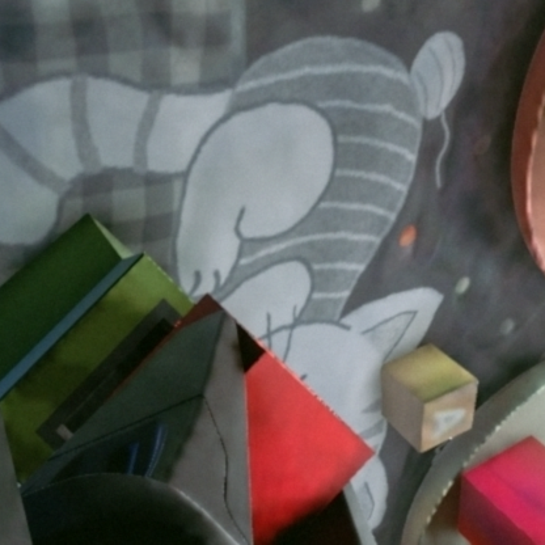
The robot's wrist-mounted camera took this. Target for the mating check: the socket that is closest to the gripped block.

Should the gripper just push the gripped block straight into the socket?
No. Swing the gripped block's back end 4.5° left and 17.7° toward the top of the picture, pivoting on its leading end. Roll it 3.6° clockwise, as seen from its back end. Shift the gripped block 6.6 mm left and 8.6 mm toward the bottom of the picture. Then slide it straight in.

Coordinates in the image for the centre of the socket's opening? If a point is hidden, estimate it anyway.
(164, 425)

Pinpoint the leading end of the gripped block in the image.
(205, 390)

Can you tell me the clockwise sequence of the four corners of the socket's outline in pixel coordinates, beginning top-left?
(163, 317), (266, 419), (165, 535), (55, 430)

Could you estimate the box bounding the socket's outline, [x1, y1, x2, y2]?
[55, 317, 266, 535]

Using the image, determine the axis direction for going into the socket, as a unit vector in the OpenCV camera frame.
[-0.21, 0.08, 0.97]

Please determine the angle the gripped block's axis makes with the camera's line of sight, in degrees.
32.2

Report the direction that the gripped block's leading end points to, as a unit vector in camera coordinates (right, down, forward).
[-0.28, -0.23, 0.93]

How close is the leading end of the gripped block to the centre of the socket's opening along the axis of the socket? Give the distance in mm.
9.6 mm

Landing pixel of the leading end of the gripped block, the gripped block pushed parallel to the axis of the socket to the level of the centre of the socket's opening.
(194, 383)

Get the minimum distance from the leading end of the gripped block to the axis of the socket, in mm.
10.8
